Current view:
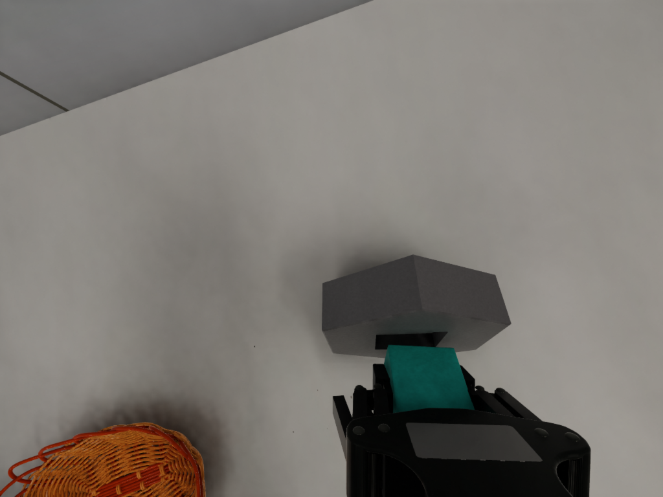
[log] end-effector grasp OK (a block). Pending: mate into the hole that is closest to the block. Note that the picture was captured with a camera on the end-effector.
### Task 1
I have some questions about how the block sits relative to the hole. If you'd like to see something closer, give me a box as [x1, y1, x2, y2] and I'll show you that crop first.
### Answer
[320, 290, 480, 450]
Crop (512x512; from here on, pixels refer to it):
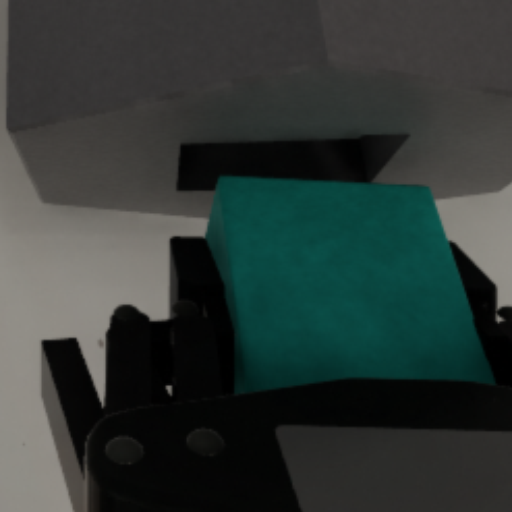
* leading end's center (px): (304, 237)
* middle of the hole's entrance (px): (281, 165)
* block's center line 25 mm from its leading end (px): (329, 364)
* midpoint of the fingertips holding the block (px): (314, 290)
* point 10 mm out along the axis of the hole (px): (289, 217)
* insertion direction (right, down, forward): [0.00, -0.85, 0.52]
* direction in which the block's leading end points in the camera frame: [0.04, -0.60, 0.80]
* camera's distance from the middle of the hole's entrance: 20.4 cm
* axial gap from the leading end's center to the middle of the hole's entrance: 12.3 mm
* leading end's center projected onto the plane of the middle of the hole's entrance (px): (295, 175)

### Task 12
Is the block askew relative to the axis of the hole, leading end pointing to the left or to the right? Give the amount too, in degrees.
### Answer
left, 3°

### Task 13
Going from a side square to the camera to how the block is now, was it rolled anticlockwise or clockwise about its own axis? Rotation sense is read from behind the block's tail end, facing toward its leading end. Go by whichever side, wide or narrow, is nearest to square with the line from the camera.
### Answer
clockwise

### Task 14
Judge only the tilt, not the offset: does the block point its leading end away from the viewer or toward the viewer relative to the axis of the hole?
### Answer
away

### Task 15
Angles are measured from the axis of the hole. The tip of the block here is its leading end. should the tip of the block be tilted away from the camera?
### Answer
no

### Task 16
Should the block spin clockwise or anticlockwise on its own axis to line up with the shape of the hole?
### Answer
anticlockwise

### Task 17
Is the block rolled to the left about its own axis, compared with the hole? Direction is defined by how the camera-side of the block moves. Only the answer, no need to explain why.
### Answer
no

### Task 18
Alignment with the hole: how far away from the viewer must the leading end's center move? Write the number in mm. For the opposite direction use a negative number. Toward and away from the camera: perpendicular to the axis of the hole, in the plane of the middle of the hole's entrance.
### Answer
-9.3

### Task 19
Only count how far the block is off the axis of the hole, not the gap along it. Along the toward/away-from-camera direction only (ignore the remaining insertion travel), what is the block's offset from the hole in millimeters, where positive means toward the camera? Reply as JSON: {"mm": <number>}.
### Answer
{"mm": -9.3}

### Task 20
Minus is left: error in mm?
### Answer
2.3 mm
